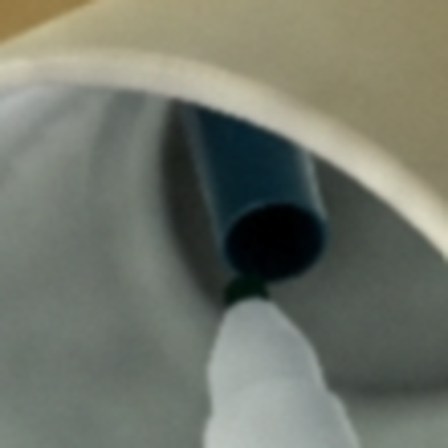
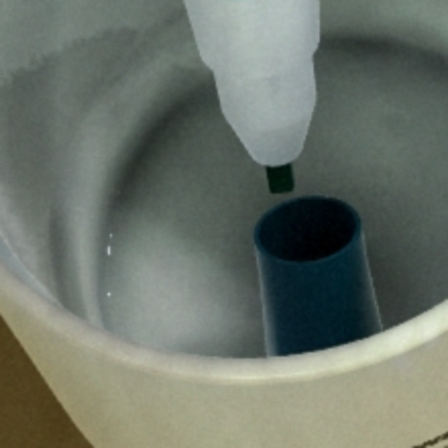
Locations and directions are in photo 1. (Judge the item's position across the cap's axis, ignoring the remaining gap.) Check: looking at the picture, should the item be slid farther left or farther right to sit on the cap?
Farther right
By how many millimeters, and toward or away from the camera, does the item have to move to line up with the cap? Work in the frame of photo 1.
5.9 mm away from the camera.
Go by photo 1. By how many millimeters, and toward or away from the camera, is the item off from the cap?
5.9 mm toward the camera.
